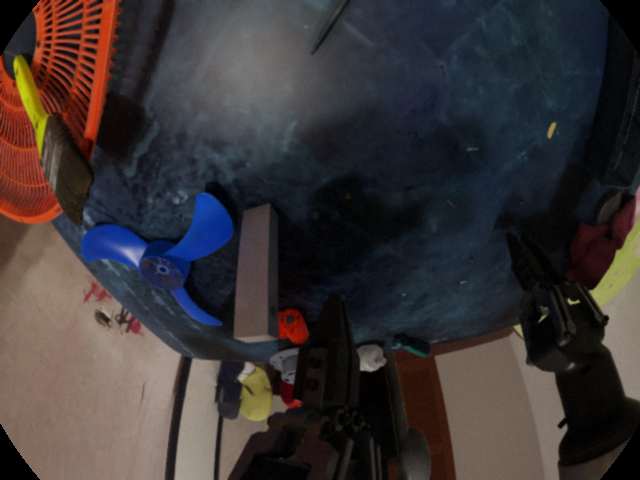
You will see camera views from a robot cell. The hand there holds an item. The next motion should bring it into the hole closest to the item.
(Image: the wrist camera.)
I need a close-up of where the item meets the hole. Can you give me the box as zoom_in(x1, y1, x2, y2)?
zoom_in(240, 250, 360, 370)
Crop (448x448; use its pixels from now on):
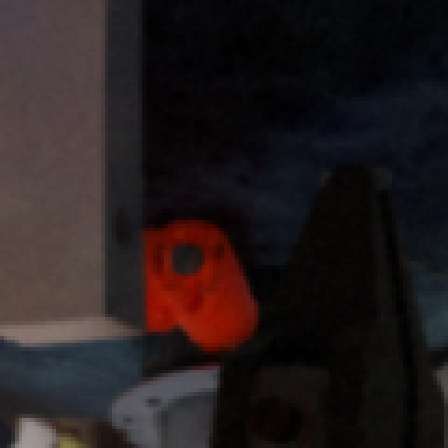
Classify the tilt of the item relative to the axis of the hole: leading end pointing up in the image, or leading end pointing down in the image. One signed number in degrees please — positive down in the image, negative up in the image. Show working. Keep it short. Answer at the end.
Leading end at (323, 195)
10 mm back along its center line: (386, 177)
If it were straight, that would be at (387, 183)
The difference has a component of 6.0 px up in the image
At about 6.63 px/mm, that's 6.0 / 6.63 = 0.9 mm
Its back end leans asin(0.9 / 10) = 5° that way, so its leading end points down in the image
Final answer: 5
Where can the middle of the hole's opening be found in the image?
(122, 229)
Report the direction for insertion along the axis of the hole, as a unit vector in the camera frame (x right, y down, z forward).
[-0.95, 0.23, 0.19]
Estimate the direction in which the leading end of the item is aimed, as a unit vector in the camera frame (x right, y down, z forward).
[-0.93, 0.31, 0.18]
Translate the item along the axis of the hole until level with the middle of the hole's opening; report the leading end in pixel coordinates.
(118, 229)
